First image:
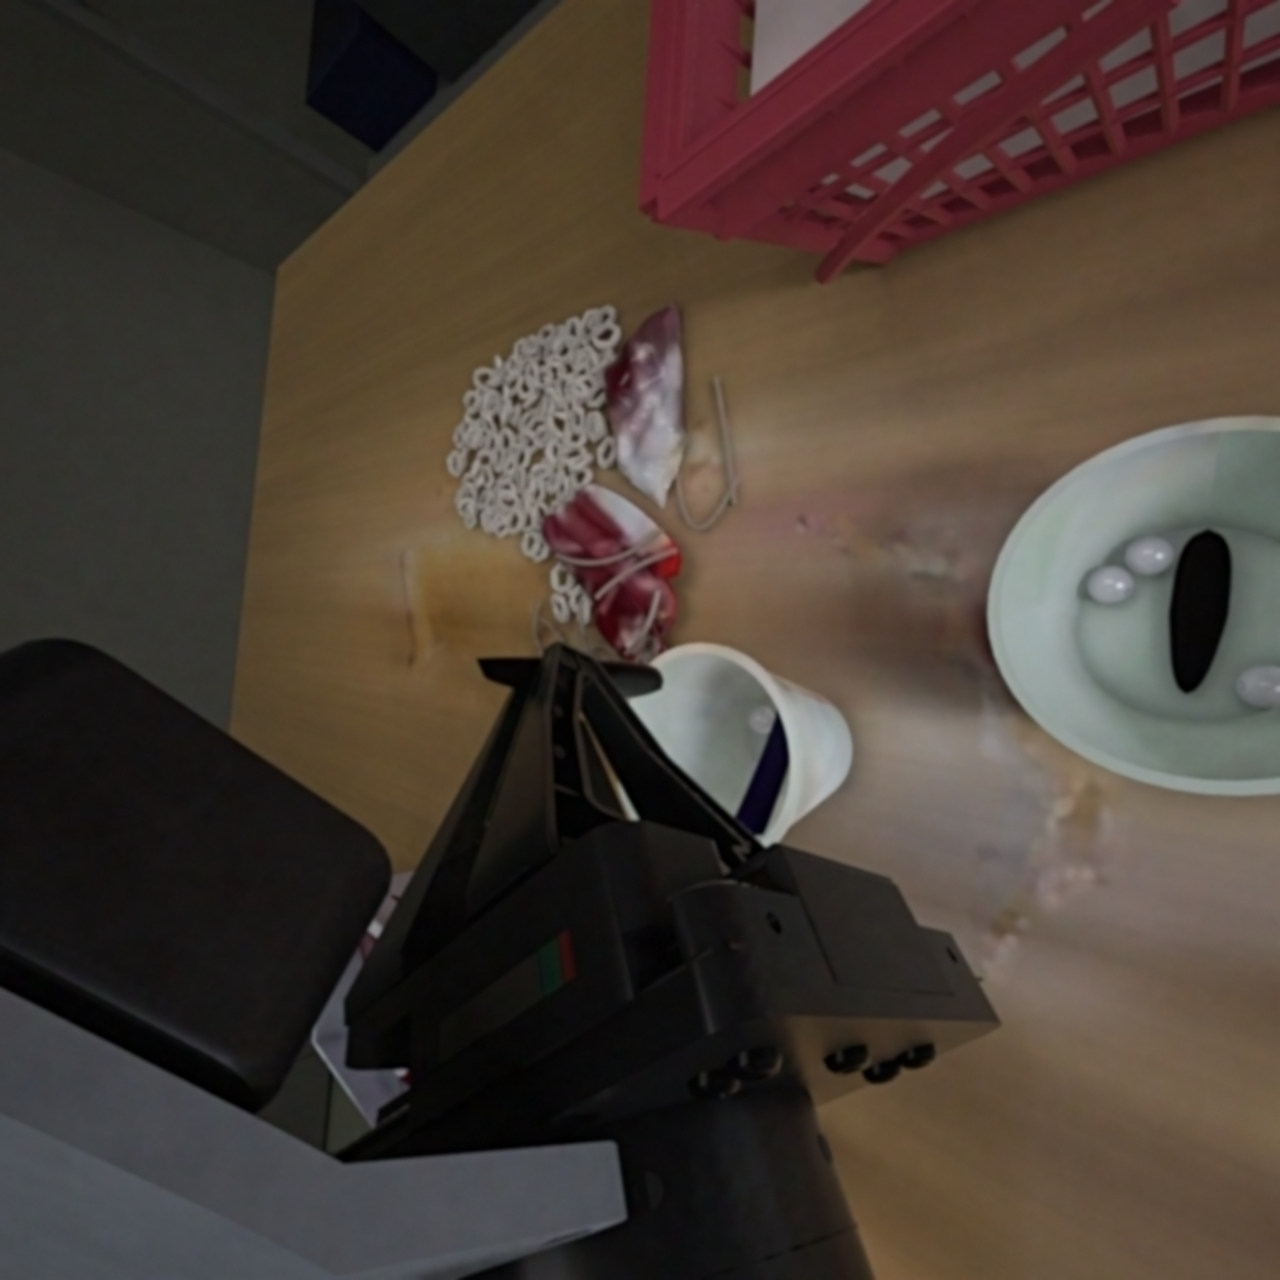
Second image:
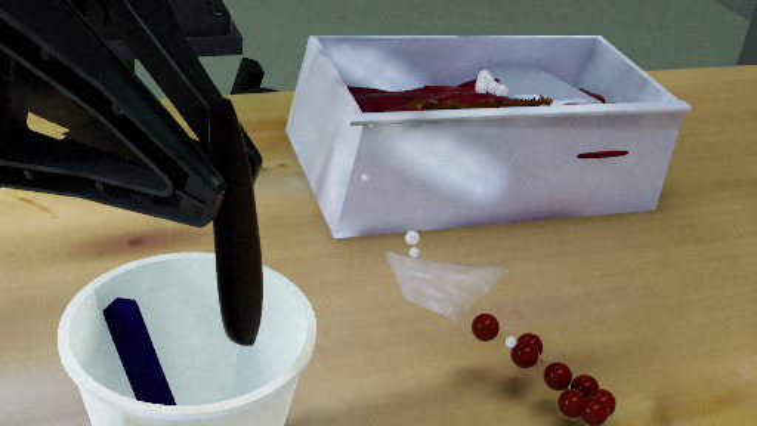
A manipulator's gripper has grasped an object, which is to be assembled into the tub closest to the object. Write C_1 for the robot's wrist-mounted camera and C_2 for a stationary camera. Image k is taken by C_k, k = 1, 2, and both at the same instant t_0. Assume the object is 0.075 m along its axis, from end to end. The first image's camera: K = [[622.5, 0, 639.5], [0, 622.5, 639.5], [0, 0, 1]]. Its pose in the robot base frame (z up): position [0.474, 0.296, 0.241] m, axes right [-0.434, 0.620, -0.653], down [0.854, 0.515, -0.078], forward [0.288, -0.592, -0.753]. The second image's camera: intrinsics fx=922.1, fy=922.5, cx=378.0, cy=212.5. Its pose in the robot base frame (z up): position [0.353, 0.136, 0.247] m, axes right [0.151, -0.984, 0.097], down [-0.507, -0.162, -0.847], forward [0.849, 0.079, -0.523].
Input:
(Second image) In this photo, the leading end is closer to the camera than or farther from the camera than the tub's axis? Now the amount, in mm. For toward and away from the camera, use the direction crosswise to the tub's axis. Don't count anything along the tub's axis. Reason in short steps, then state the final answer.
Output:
The second image: leading end at (245,341), tub at (190,323)
The first image: leading end at (657,682), tub at (696,755)
Let g be the gap along the axis, d the offset away from the second image's camera, and s the offset to the right in the second image
s ≈ 15.3 mm
In the second image it looks -5.3 mm out along the axis: 0.78 g + 0.63 d - 0.02 s = -5.3
In the first image it looks -24.7 mm across the axis (down is positive): 0.9 d - 0.44 s = -24.7
Solving: g = 9.7 mm, d = -20.0 mm
Answer: closer, 20.0 mm
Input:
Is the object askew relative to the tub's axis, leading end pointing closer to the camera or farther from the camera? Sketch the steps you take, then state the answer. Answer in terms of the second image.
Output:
If it were straight, the object would be seen about 50° from end-on
It's seen about 48° from end-on
Its tail end leans 50 - 48 = 2° closer to the camera, so its leading end points farther from the camera
Answer: farther
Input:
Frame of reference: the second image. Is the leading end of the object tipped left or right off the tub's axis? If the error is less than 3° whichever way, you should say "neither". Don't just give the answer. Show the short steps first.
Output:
Leading end at (245,341)
50 mm back along its center line: (231,187)
If it were straight, that would be at (250,183)
The difference has a component of 18.4 px left
At about 4.16 px/mm, that's 18.4 / 4.16 = 4.4 mm
Its tail end leans asin(4.4 / 50) = 5° that way, so its leading end points right
Answer: right
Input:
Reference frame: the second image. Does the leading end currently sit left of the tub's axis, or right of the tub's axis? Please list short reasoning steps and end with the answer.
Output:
Leading end at (245,341), tub at (190,323)
Gap along the axis ≈ 9.8 mm
Pushed straight in, it lands at (244,368)
Its miss has a component of 54.5 px right
Scale that way ≈ 3.55 px/mm
Offset = 54.5 / 3.55 = 15.4 mm
Answer: right
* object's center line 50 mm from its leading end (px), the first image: (552,675)
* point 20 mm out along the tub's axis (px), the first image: (657,759)
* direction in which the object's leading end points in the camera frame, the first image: [0.58, 0.09, 0.81]
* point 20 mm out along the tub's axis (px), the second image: (189,268)
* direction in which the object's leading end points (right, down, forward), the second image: [-0.02, 0.82, 0.57]
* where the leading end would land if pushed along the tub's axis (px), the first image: (675,683)
